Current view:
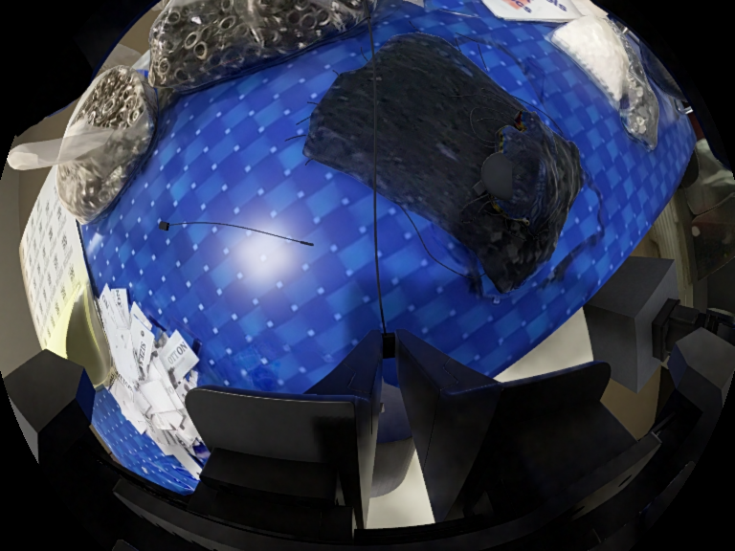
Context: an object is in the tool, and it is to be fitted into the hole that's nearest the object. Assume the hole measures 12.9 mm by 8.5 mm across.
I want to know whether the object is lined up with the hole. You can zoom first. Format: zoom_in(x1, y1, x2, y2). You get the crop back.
zoom_in(290, 290, 490, 490)
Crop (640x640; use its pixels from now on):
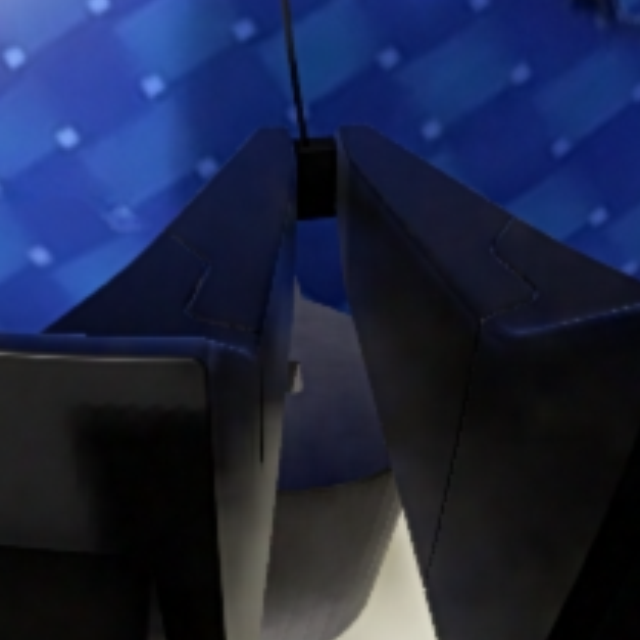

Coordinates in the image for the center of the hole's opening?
(256, 372)

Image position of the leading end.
(311, 214)

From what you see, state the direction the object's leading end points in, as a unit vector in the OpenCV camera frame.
[0.02, 0.95, 0.32]

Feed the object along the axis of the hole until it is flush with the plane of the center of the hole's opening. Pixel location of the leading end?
(278, 374)

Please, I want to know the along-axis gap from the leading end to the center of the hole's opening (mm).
26.2 mm

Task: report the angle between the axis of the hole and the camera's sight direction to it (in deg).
56°

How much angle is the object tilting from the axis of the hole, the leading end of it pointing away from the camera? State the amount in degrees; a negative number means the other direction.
14

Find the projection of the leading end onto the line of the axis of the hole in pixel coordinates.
(287, 210)

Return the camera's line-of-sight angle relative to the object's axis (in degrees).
54°

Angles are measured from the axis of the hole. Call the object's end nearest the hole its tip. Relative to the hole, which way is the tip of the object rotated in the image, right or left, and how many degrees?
Right, 8 degrees

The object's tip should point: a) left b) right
a
